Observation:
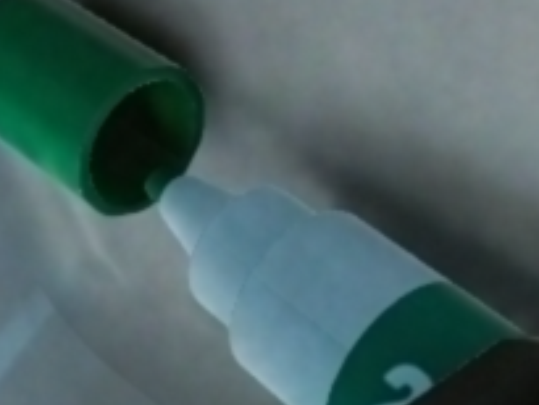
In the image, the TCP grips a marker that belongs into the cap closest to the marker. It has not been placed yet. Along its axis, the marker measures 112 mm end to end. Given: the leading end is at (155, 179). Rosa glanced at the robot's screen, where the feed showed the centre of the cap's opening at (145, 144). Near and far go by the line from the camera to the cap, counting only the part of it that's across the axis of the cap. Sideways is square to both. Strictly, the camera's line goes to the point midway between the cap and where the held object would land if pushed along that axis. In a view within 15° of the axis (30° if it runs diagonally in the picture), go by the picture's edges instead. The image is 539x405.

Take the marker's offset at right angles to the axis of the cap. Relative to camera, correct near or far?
Near
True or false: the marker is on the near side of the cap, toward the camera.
False
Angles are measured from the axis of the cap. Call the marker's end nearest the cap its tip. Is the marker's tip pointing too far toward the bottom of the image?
No
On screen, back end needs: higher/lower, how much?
Higher, 3°
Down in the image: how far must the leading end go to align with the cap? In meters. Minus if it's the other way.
-0.0024
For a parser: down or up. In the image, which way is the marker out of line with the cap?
down
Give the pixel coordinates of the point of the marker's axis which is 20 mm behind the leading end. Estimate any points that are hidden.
(285, 280)
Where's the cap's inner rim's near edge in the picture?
(107, 117)
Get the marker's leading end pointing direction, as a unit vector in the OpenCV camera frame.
[-0.59, -0.43, 0.68]
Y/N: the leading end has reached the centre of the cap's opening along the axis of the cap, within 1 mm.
Yes
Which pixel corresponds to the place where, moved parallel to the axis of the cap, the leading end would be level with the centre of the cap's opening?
(151, 176)
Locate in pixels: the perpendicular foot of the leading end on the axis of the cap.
(150, 147)
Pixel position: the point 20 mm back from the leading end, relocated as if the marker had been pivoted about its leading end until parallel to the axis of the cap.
(293, 273)
